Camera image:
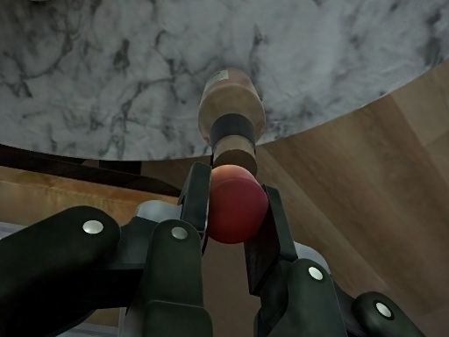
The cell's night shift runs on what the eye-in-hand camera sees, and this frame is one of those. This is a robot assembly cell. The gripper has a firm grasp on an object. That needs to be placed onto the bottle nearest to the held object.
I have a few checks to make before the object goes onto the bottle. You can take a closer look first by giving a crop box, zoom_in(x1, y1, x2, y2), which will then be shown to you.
zoom_in(170, 120, 300, 250)
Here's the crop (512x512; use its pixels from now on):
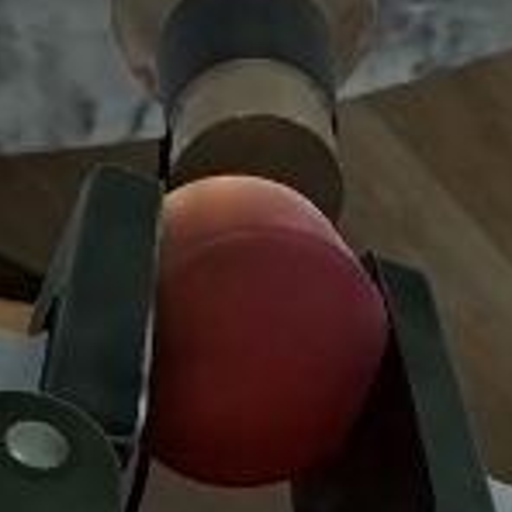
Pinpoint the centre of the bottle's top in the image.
(256, 195)
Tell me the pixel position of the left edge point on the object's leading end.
(104, 303)
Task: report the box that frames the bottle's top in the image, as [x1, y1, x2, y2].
[167, 112, 344, 272]
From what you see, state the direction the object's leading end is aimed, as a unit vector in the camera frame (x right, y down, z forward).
[-0.12, -0.26, 0.96]
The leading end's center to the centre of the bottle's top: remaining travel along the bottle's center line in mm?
22.4 mm
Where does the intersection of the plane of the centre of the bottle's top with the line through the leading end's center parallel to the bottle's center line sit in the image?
(225, 195)
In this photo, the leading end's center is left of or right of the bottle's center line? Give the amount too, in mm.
left, 3.7 mm
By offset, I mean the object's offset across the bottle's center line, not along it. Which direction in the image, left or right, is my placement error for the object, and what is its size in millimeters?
Left, 3.7 mm
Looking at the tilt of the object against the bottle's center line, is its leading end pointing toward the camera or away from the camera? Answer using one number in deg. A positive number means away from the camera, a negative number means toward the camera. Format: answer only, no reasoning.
10.4
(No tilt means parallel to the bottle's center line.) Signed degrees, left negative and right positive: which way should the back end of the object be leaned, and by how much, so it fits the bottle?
-7.4°
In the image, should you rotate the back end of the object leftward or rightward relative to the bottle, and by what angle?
Leftward, 7.4°
